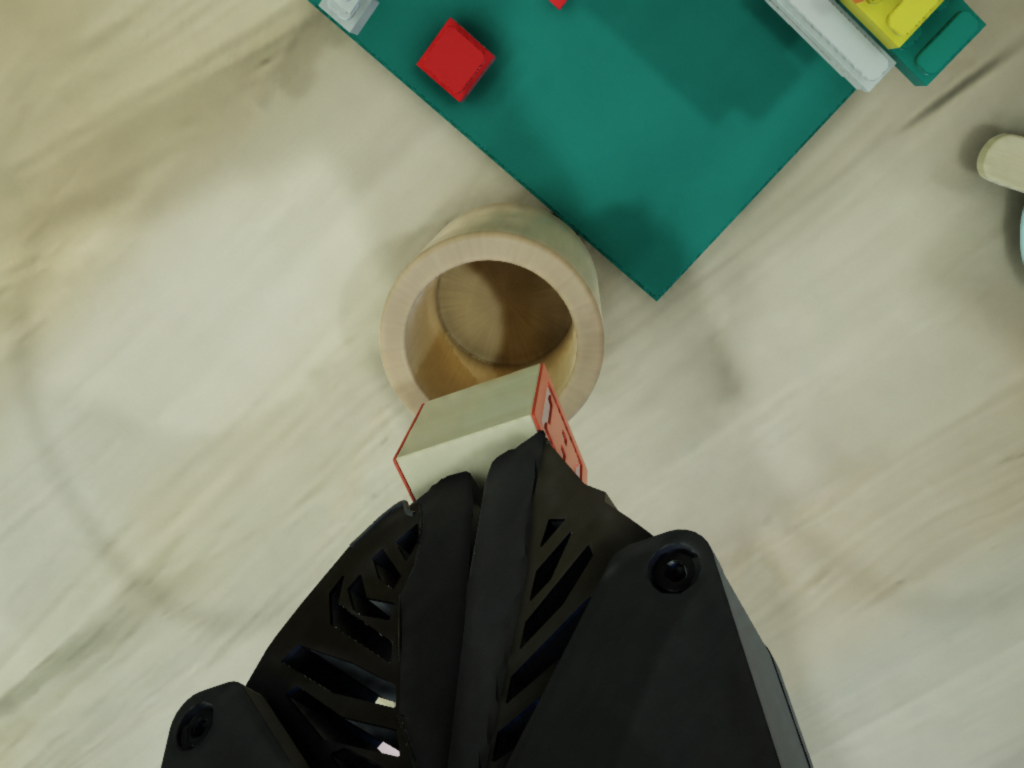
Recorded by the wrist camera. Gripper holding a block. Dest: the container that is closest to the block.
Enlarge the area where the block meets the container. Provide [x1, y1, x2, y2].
[320, 250, 720, 650]
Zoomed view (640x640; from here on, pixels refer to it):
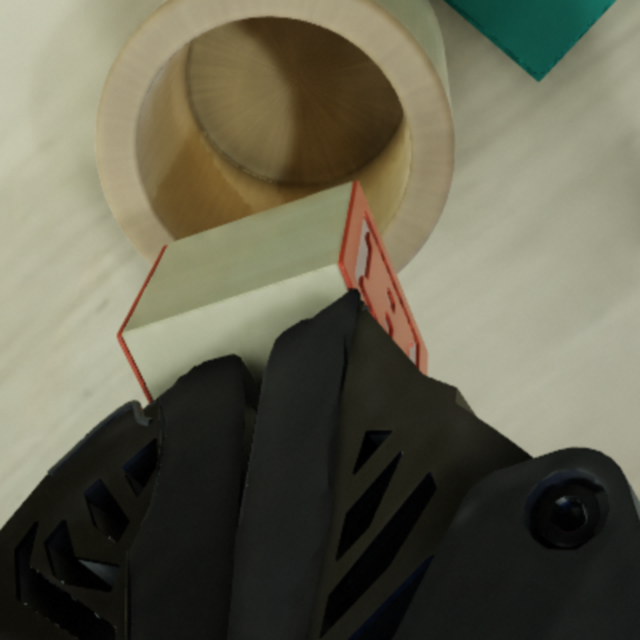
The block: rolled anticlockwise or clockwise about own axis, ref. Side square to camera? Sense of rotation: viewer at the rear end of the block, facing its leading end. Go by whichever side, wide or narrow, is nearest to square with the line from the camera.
Anticlockwise
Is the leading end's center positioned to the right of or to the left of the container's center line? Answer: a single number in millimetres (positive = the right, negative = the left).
9.2
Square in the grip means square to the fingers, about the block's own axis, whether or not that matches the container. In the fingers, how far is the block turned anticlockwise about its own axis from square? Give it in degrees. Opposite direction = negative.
-4
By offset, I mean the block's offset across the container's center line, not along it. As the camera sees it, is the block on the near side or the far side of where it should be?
the far side
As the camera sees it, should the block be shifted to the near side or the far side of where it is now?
the near side
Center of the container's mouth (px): [272, 154]
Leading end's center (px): [296, 299]
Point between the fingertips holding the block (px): [232, 334]
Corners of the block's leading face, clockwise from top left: [163, 244], [357, 178], [428, 353], [241, 410]
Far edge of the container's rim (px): [241, 277]
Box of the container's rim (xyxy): [135, 17, 411, 281]
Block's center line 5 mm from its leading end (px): [293, 314]
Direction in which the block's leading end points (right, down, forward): [0.10, -0.37, 0.92]
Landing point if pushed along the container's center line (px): [309, 237]
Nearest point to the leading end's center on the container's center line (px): [254, 206]
